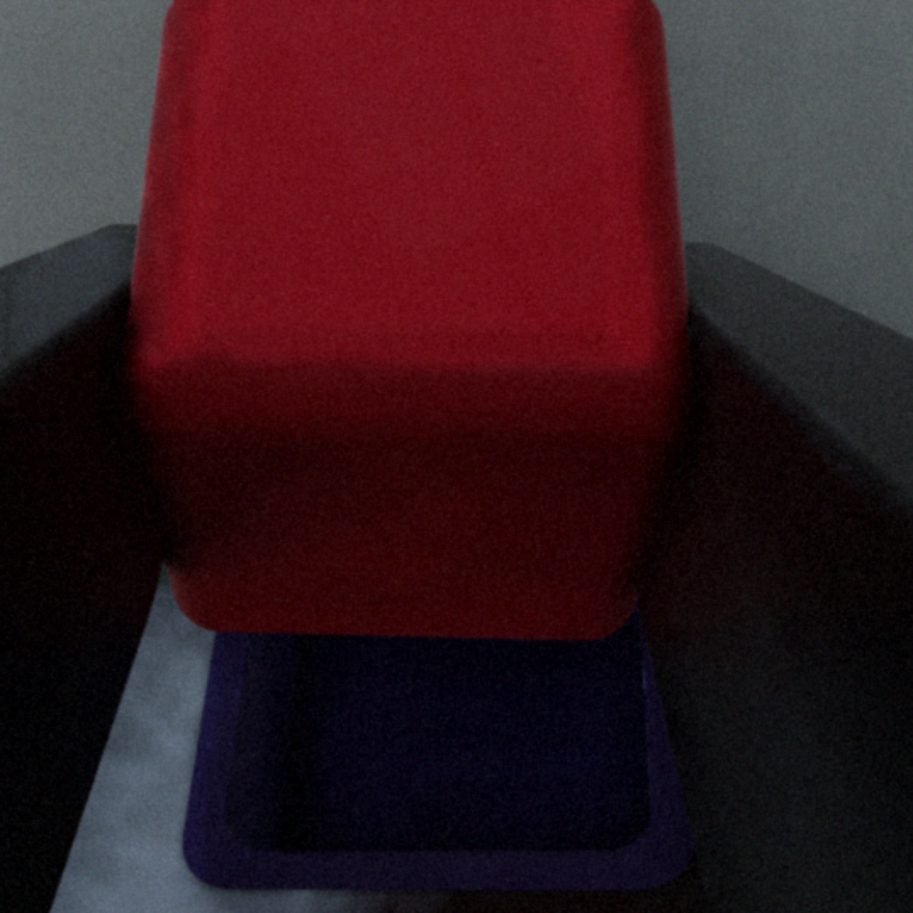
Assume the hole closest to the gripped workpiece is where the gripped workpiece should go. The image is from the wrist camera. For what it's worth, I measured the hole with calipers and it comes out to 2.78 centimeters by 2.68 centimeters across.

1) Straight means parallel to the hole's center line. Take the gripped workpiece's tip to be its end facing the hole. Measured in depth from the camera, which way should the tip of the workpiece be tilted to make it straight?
Toward the camera
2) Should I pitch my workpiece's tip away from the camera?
No.
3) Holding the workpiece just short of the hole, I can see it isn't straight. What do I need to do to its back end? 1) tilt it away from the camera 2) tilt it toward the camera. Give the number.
1
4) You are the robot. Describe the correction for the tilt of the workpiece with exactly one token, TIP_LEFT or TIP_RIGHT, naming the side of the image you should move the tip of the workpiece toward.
TIP_RIGHT
